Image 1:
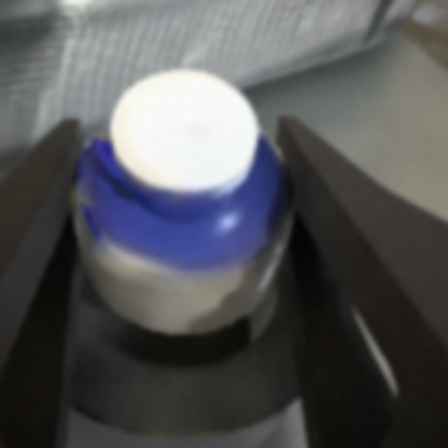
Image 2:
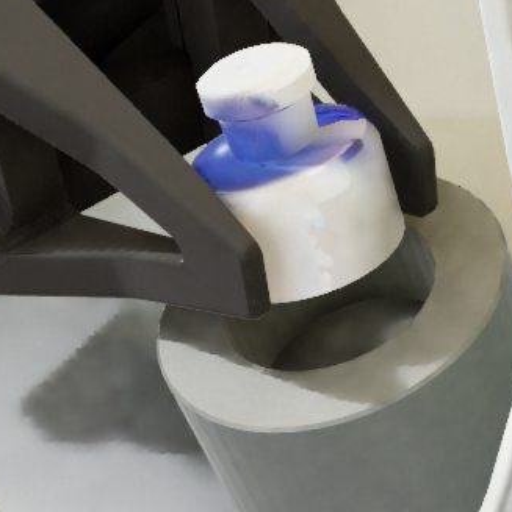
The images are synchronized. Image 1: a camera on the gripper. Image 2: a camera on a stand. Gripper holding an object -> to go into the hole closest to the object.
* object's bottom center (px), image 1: (181, 241)
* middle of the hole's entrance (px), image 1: (172, 269)
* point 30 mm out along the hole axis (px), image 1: (206, 162)
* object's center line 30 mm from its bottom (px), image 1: (187, 140)
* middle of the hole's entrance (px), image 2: (327, 289)
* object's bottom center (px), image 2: (309, 248)
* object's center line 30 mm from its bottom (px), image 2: (255, 88)
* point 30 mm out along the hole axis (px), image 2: (268, 155)
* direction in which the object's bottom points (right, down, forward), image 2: [0.28, 0.85, 0.44]
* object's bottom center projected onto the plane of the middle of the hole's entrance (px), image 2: (327, 289)
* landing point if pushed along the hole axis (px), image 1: (172, 270)

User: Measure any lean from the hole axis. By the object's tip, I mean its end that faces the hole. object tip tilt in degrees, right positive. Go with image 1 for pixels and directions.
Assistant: 6

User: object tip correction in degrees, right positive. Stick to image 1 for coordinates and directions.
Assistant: -6

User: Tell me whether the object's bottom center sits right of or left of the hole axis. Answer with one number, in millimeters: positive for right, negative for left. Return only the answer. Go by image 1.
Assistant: 0.0

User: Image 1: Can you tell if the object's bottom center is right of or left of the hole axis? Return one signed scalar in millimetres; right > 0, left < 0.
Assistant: 0.0

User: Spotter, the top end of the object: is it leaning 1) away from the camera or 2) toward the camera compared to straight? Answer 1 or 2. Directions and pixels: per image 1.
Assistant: 2

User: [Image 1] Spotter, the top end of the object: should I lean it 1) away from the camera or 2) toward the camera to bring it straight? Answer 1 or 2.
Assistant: 1

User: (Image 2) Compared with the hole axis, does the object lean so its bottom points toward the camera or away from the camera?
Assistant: toward

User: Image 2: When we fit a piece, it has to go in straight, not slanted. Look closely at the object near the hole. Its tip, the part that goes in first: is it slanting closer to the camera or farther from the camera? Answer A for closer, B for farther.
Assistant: A
